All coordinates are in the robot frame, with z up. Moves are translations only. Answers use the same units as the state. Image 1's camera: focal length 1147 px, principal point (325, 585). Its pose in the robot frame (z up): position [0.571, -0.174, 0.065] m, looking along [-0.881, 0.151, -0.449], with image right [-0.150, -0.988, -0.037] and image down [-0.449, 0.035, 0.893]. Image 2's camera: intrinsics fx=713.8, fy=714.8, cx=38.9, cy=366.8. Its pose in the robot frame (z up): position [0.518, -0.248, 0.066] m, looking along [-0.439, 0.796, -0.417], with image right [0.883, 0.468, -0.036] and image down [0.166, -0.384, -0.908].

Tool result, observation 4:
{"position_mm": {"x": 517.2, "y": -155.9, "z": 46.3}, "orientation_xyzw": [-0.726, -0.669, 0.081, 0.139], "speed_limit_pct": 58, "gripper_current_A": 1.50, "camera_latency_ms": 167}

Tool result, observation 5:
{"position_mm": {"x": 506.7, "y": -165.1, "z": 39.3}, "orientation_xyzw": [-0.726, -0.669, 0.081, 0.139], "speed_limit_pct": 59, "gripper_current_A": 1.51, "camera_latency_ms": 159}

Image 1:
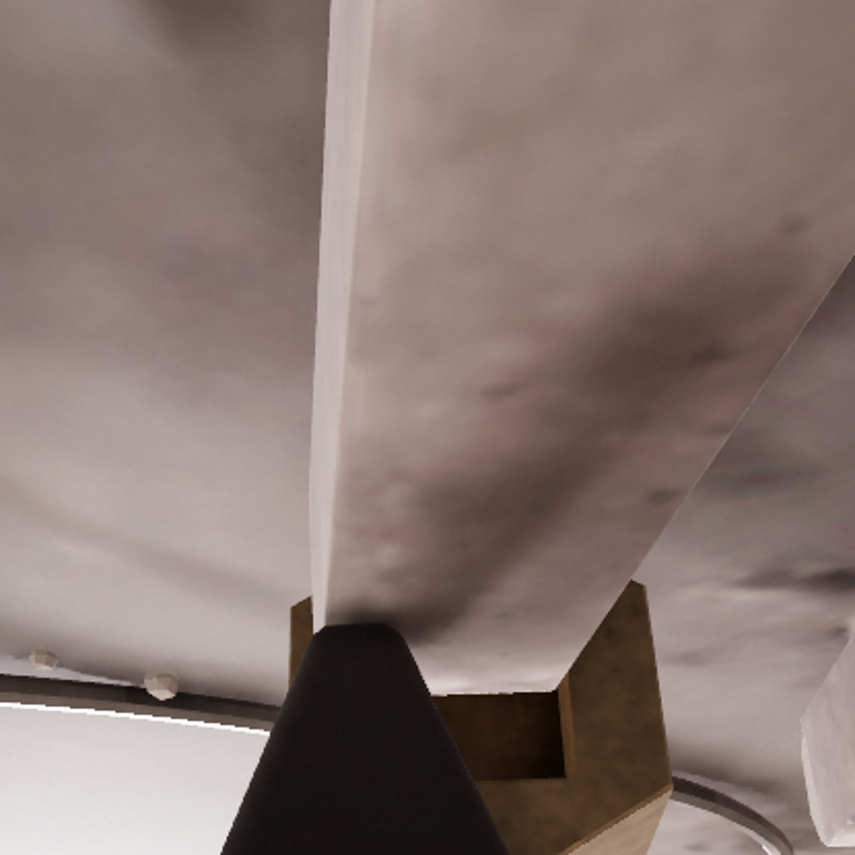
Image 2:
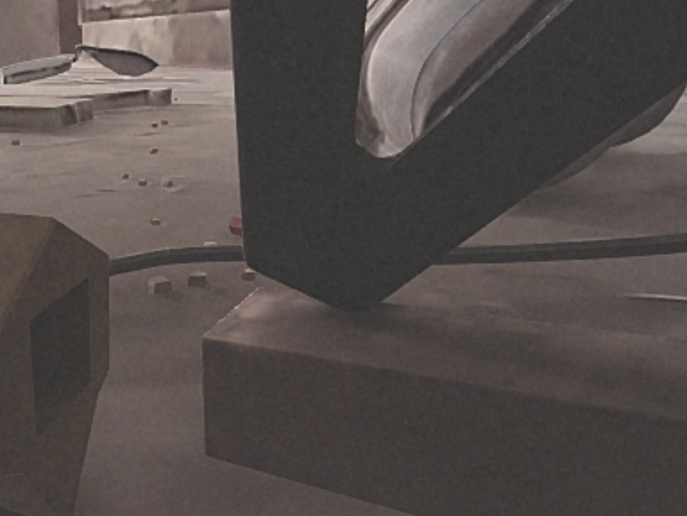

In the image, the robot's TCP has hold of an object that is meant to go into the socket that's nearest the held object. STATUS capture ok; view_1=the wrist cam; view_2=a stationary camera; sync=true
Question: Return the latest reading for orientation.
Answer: [-0.726, -0.669, 0.081, 0.139]
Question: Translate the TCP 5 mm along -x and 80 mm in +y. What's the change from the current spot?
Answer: {"x": -5.0, "y": 80.0, "z": 0.0}
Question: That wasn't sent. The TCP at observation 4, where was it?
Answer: {"x": 517.2, "y": -155.9, "z": 46.3}
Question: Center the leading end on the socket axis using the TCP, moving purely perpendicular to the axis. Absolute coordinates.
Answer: {"x": 506.7, "y": -167.1, "z": 38.2}
